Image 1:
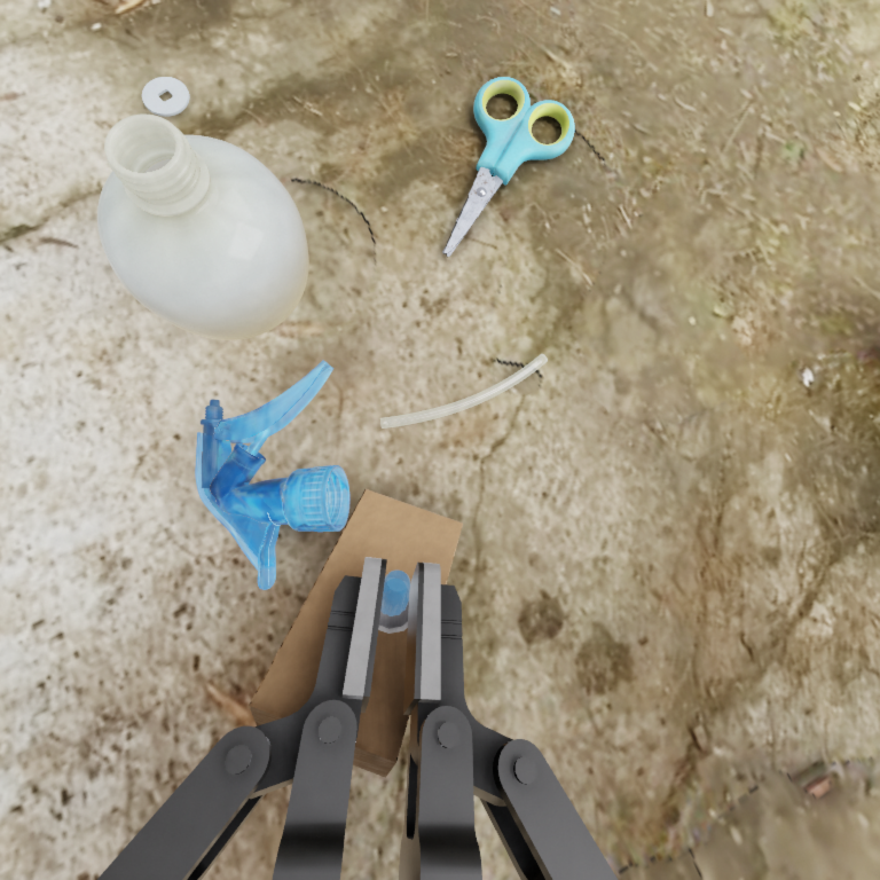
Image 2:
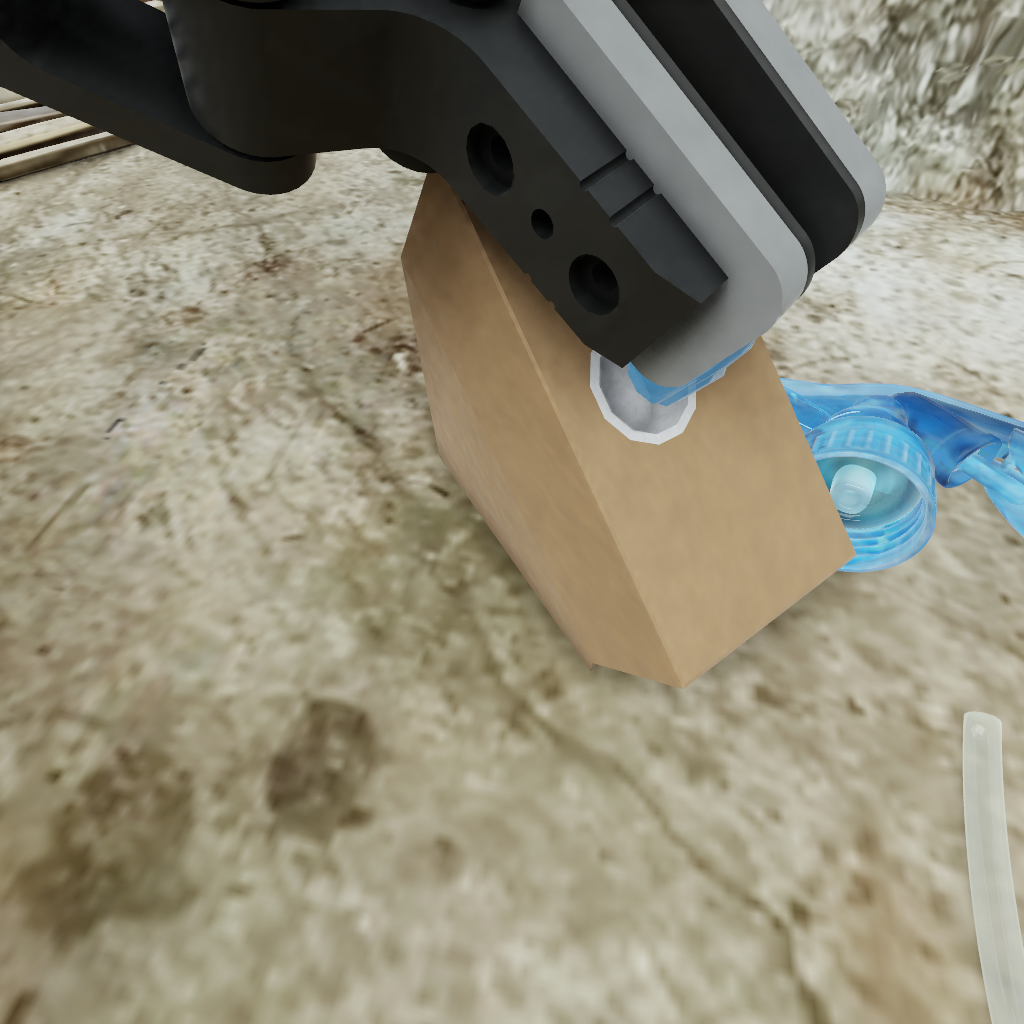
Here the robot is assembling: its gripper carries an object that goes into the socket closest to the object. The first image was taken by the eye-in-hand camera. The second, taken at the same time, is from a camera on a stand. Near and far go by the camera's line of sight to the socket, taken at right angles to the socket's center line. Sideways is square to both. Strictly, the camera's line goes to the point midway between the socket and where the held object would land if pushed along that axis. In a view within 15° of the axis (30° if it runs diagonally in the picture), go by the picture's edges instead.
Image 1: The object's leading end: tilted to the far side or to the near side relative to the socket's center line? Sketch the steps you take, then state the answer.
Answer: Leading end at (392, 600)
10 mm back along its center line: (395, 589)
If it were straight, that would be at (395, 587)
The difference has a component of 1.8 px to the near side
At about 2.81 px/mm, that's 1.8 / 2.81 = 0.6 mm
Its rear end leans asin(0.6 / 10) = 3° that way, so its leading end points to the far side
=> Far side
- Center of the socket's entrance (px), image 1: (391, 604)
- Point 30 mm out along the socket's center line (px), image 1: (403, 562)
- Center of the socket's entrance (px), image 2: (645, 381)
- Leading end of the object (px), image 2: (657, 372)
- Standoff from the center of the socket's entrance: 3.3 mm
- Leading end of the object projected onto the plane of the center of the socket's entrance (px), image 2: (644, 379)
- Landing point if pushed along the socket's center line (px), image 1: (391, 604)
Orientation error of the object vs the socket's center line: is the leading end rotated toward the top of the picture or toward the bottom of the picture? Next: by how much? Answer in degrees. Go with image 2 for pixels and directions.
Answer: Down, 4°
